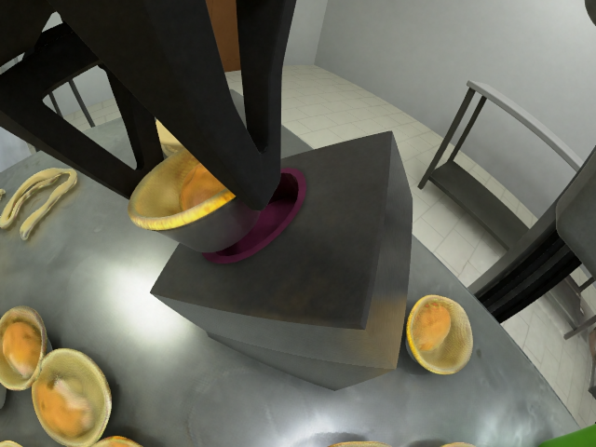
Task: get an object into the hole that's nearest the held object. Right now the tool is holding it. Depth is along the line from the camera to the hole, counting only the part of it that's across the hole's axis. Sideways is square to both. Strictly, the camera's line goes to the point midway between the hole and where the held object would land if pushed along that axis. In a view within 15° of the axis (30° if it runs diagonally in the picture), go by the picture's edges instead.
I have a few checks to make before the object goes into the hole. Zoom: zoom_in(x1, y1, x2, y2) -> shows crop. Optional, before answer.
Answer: zoom_in(140, 140, 390, 390)
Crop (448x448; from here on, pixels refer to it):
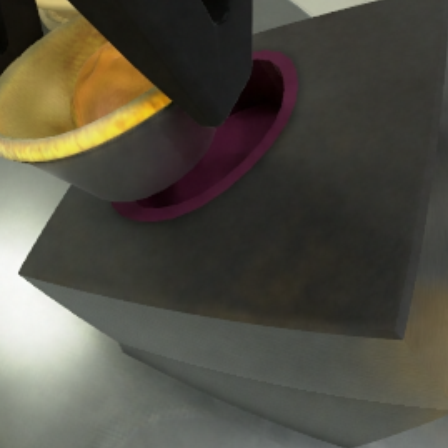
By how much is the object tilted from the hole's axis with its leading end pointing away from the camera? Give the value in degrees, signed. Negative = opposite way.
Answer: 8
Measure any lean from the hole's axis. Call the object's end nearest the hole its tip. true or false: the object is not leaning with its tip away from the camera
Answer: false
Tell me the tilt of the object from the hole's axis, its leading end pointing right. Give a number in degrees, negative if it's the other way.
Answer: -10
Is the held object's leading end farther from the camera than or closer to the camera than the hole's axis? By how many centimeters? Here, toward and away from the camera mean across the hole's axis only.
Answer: 0.37 cm closer
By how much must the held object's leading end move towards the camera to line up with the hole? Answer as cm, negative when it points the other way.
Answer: -0.37
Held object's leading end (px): (150, 146)
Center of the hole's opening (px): (197, 126)
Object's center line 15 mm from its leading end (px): (118, 90)
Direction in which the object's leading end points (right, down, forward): [0.25, 0.71, 0.66]
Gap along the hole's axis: 0.57 cm
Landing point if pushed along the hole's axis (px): (166, 164)
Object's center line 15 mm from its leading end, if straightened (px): (104, 95)
